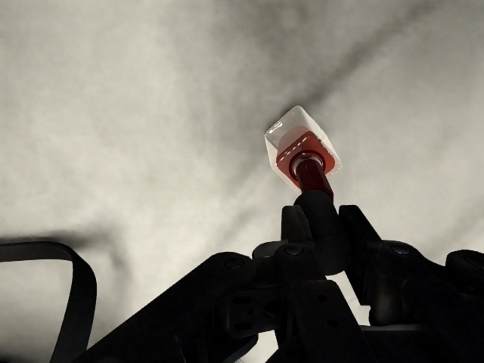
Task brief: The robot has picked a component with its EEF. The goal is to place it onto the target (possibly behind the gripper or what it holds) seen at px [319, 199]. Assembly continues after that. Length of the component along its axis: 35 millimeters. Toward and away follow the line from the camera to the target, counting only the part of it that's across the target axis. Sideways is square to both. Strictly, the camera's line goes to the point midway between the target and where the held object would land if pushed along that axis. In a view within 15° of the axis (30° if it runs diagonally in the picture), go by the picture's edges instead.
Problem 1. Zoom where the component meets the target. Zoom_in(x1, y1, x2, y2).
zoom_in(240, 150, 360, 270)
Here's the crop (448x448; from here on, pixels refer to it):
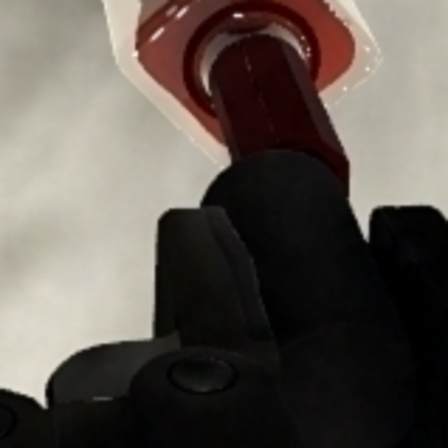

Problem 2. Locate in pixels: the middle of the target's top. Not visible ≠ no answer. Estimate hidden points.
(297, 184)

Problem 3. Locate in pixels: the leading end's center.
(272, 214)

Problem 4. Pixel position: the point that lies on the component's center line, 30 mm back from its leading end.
(324, 372)

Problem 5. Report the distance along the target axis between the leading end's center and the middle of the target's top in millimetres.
4.3 mm

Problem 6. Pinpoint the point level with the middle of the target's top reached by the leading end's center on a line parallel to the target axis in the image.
(265, 195)

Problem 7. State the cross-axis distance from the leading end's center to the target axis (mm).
3.8 mm
